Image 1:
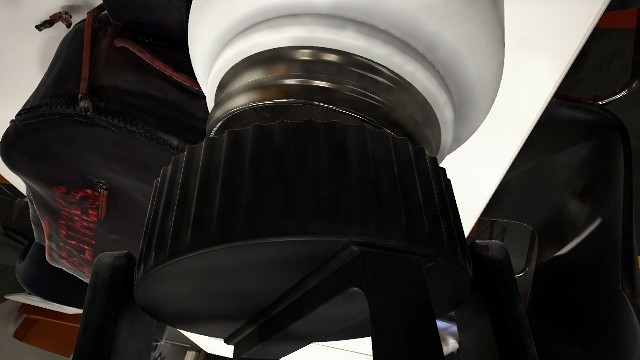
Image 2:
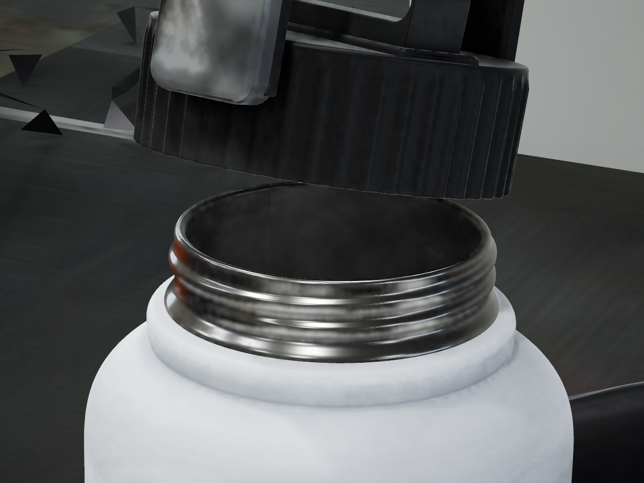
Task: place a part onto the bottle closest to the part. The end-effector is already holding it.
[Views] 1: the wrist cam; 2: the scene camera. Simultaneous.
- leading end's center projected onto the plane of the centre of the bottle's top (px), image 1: [313, 171]
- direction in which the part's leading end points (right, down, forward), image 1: [-0.04, -0.85, 0.53]
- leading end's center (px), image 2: [321, 166]
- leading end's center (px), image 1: [304, 209]
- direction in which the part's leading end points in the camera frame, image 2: [-0.15, 0.98, 0.13]
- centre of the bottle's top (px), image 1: [314, 177]
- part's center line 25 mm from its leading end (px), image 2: [342, 28]
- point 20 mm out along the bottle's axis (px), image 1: [296, 249]
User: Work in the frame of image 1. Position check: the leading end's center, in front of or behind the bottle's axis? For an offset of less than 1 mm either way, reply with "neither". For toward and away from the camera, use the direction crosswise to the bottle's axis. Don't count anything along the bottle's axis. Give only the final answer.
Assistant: in front
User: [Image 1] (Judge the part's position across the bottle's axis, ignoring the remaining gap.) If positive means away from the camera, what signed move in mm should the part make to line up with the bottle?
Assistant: +2.7 mm
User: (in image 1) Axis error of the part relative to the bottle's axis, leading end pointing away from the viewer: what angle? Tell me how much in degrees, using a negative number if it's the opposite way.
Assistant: +3
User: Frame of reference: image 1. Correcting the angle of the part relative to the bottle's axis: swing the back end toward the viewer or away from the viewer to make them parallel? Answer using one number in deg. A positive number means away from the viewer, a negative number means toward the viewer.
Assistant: +3
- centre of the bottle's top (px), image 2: [333, 227]
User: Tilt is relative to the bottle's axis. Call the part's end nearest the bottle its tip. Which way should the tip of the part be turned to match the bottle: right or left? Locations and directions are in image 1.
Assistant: Right
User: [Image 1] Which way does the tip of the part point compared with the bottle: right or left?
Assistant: Left
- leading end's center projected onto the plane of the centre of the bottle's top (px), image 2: [320, 223]
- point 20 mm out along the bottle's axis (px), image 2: [335, 120]
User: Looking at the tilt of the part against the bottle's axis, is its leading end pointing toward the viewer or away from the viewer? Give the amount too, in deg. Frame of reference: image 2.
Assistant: toward, 12°
